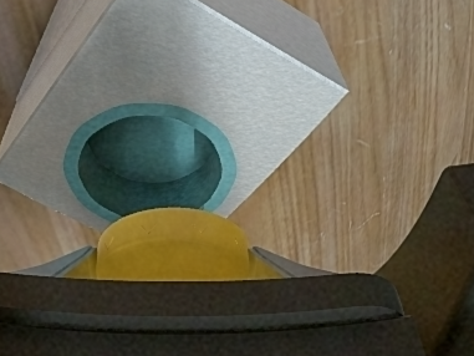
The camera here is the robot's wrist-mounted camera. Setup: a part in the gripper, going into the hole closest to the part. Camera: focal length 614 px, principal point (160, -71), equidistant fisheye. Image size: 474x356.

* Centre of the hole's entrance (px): (149, 172)
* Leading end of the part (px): (173, 252)
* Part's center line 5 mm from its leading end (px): (173, 267)
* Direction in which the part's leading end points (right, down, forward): [0.01, -0.43, 0.90]
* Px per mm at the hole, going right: 3.4
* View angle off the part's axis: 56°
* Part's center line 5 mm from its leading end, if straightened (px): (173, 265)
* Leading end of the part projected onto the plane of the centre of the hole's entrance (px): (173, 190)

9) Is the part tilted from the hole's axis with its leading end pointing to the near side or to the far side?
Near side

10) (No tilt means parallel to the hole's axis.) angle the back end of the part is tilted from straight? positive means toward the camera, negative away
-7°

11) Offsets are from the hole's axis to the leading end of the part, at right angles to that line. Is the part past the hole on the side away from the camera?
Yes

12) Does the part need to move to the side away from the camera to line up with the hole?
No
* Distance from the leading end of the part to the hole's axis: 10 mm
